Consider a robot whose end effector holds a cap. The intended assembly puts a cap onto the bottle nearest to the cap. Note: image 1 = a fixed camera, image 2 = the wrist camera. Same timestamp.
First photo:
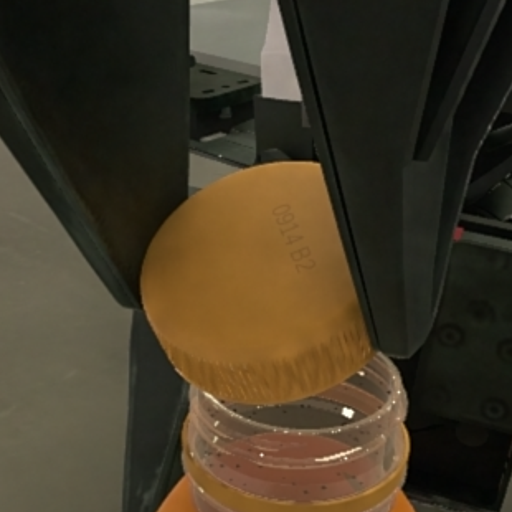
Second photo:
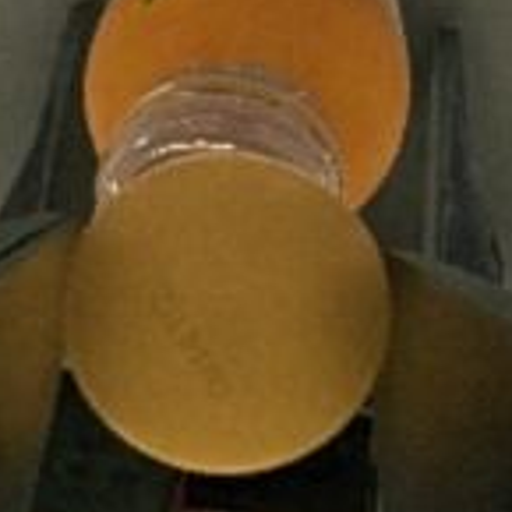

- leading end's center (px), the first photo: (280, 299)
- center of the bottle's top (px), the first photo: (299, 375)
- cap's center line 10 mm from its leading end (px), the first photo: (264, 258)
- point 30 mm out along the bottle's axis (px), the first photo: (309, 205)
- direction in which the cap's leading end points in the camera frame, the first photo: [0.26, 0.56, 0.79]
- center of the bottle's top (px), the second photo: (209, 246)
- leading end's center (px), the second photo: (224, 303)
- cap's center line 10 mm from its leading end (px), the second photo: (227, 319)
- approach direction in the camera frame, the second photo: [0.08, -0.35, 0.93]
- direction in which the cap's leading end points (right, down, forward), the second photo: [-0.08, 0.10, 0.99]
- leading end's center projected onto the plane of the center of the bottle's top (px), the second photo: (235, 246)
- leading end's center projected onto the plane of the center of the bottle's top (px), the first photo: (277, 371)
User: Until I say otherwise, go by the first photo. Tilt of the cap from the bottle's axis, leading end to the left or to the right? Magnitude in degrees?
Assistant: 15 degrees right
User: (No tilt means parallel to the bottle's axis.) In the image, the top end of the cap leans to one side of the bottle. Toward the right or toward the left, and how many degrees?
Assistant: Toward the left, 15°
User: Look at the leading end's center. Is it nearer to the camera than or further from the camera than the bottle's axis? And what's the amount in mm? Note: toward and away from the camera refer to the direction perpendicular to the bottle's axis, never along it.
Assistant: 0.9 mm further
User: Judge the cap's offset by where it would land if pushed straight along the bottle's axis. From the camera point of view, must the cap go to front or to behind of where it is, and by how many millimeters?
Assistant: To front, 0.9 mm
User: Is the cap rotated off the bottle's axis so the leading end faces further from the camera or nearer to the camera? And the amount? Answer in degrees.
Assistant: 24 degrees further
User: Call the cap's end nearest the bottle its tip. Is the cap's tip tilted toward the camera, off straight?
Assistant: No.
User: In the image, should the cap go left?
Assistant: No
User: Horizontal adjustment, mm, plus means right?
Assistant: 3.7 mm
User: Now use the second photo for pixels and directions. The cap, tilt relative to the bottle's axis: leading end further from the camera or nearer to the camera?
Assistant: further
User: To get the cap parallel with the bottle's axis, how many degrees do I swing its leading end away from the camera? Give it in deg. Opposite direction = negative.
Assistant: -28
